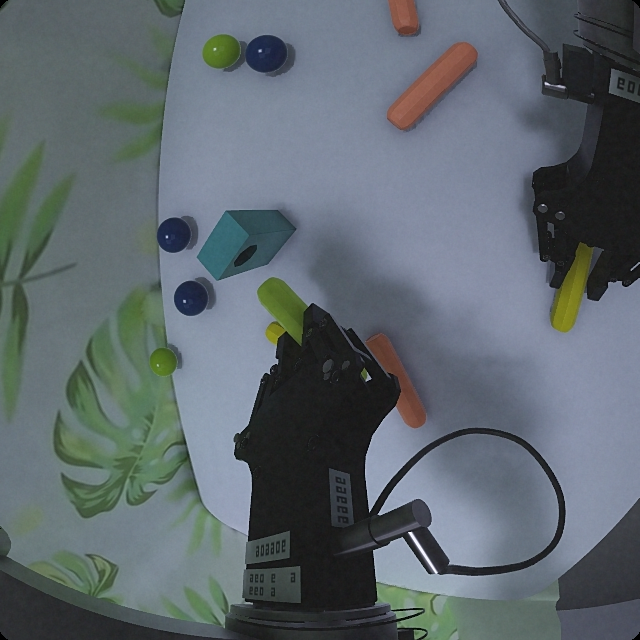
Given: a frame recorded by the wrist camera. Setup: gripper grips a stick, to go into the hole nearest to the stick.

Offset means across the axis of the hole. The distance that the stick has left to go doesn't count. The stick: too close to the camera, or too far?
Too close

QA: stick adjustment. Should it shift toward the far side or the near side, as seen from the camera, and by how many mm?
Far side, 9.5 mm

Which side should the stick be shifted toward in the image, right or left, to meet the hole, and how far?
Right, 3.5 mm
